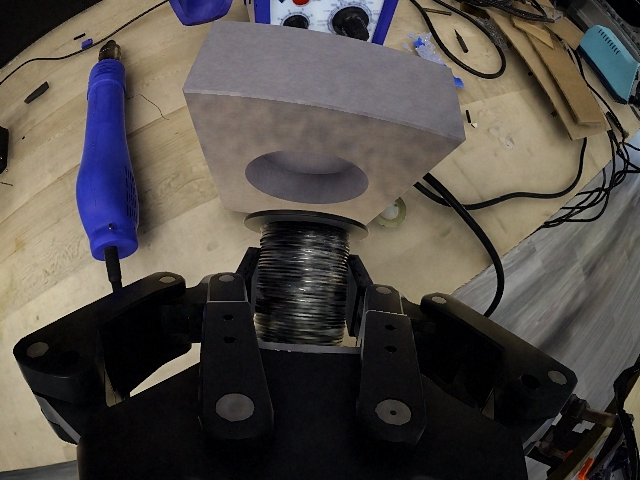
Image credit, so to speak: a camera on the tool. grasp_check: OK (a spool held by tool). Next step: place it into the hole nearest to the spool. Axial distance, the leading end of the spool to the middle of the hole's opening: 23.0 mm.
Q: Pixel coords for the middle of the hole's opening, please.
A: (306, 181)

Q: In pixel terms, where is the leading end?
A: (306, 227)

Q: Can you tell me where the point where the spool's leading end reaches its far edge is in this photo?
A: (304, 238)

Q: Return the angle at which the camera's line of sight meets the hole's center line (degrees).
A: 65

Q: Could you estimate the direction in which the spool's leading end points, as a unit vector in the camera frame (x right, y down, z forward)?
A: [0.08, -0.98, 0.18]

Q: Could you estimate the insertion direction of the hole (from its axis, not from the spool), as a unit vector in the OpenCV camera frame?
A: [0.08, -0.97, 0.24]

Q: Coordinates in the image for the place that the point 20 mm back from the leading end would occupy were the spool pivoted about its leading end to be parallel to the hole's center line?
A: (302, 272)

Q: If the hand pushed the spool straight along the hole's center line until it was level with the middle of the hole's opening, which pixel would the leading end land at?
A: (310, 180)

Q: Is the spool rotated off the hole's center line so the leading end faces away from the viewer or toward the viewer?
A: toward

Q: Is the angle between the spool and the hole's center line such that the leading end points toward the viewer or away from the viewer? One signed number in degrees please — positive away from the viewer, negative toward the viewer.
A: -3

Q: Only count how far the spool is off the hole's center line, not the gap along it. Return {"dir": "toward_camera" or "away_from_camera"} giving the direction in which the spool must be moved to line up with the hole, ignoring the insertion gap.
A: {"dir": "away_from_camera"}

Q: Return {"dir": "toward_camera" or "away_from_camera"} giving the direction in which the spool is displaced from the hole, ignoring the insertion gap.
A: {"dir": "toward_camera"}

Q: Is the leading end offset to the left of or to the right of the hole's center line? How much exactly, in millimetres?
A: 2.0 mm right

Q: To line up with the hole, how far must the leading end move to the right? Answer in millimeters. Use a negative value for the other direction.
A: -2.0
